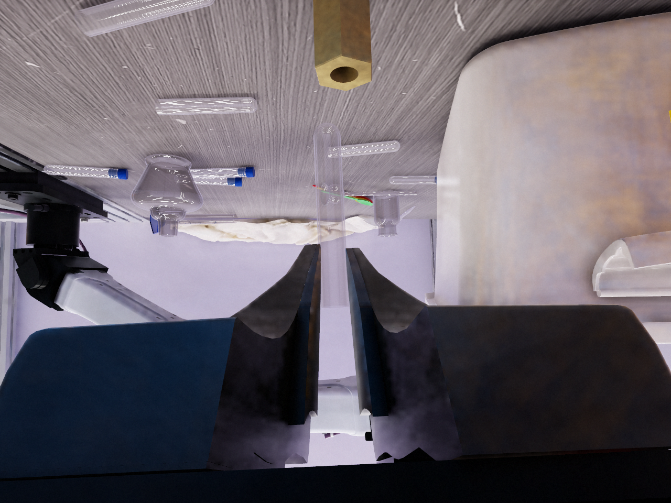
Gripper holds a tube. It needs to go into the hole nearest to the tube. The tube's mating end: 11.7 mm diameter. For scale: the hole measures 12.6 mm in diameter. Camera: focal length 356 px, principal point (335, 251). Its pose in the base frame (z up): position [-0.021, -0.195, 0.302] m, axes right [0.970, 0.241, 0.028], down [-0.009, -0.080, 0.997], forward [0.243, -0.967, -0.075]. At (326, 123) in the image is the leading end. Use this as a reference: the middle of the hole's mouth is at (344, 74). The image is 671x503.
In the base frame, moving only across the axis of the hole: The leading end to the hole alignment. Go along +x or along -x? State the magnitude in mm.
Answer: 9.1 mm +x
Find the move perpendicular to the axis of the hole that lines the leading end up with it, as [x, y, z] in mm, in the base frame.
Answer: [9.1, -1.6, 0.0]
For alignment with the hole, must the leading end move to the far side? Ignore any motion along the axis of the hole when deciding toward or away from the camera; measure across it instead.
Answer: yes
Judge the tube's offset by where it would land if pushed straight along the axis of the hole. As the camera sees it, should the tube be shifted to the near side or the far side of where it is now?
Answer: the far side
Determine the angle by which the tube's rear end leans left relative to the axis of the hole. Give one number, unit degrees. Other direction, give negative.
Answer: -1
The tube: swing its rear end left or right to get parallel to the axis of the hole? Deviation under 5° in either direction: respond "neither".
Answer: neither
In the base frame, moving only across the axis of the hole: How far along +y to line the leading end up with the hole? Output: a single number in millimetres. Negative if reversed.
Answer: -1.6
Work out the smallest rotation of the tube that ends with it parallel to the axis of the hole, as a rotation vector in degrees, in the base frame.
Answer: [0, -1, 0]
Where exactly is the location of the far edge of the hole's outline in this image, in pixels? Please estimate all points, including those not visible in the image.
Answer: (344, 82)
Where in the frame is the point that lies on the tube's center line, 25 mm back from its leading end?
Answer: (329, 180)
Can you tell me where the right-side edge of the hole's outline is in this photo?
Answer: (358, 74)
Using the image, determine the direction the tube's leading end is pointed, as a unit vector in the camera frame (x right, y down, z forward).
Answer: [-0.05, -1.00, 0.07]
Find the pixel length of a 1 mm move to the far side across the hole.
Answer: 1.3
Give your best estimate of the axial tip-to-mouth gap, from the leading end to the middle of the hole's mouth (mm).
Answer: 23.9
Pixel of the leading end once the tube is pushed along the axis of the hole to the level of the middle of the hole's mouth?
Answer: (325, 70)
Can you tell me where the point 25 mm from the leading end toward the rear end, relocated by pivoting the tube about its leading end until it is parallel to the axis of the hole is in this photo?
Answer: (328, 180)
